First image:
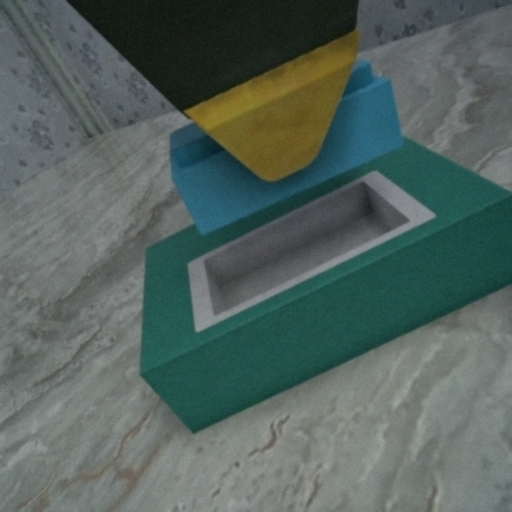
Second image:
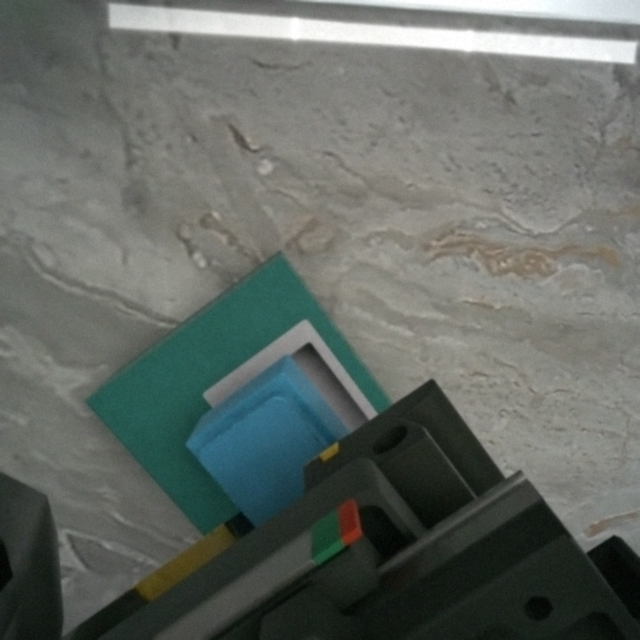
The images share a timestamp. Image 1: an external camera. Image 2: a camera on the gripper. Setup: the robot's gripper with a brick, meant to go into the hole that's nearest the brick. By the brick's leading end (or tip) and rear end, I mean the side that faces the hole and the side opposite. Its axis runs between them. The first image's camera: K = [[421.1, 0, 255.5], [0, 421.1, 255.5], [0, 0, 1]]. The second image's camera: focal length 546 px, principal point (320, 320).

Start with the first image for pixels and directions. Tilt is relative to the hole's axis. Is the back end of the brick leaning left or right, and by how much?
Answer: Right, 3°

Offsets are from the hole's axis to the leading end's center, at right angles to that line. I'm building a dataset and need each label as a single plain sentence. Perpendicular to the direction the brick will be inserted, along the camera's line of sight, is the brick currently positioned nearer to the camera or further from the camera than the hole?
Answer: It is positioned further from the camera.

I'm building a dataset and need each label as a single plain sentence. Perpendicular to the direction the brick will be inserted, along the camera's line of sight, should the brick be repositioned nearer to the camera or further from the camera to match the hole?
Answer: It should be repositioned nearer to the camera.

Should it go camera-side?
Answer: Yes.

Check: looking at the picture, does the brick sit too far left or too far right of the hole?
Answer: Too far right

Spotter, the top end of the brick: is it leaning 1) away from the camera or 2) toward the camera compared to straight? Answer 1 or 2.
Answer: 1

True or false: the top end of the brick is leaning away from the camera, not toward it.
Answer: True
